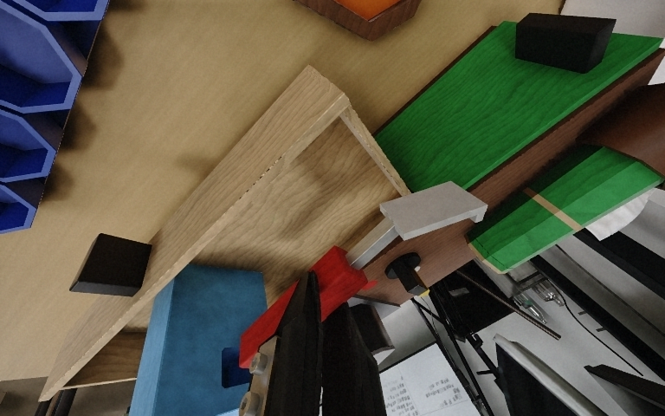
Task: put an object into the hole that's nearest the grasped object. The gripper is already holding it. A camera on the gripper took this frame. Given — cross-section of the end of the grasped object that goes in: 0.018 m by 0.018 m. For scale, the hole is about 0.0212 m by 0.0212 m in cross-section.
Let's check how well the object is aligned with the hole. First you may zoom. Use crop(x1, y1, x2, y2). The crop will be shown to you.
crop(180, 316, 280, 416)
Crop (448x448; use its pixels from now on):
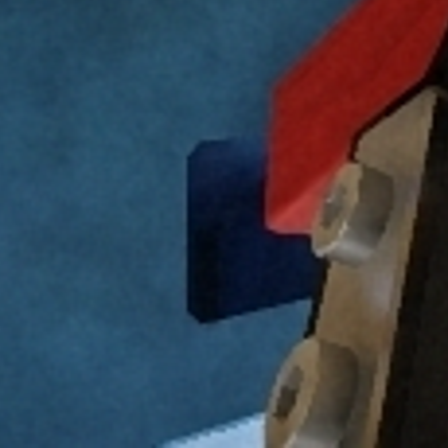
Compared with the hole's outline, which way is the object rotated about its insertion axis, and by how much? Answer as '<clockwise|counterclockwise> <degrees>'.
clockwise 9
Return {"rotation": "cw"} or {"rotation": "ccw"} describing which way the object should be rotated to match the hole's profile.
{"rotation": "ccw"}
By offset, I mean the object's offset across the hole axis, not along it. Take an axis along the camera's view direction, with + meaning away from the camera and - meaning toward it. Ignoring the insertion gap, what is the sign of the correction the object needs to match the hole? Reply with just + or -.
+
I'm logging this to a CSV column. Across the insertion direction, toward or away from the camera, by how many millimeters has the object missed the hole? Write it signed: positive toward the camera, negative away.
4.1
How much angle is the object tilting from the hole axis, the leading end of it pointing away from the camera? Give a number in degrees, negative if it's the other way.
-6
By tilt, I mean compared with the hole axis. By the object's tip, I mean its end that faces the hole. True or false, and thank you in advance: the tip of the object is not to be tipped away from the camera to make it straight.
False
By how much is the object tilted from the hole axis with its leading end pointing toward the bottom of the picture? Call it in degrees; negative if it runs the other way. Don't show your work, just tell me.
0
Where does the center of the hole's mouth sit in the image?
(264, 216)
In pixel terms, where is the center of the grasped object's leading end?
(328, 160)
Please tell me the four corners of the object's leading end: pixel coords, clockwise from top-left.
(267, 79), (386, 96), (390, 243), (256, 237)
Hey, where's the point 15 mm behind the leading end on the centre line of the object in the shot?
(397, 97)
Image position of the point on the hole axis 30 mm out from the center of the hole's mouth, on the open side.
(376, 117)
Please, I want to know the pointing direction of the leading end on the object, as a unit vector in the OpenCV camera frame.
[-0.67, 0.69, 0.26]
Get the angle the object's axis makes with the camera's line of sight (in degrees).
40°
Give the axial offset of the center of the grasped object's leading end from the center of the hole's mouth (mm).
23.8 mm
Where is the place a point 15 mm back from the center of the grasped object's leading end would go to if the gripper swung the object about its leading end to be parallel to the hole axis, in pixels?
(390, 105)
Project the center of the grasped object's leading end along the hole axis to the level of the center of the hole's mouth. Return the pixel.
(240, 238)
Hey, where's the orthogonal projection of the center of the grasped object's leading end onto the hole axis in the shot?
(351, 139)
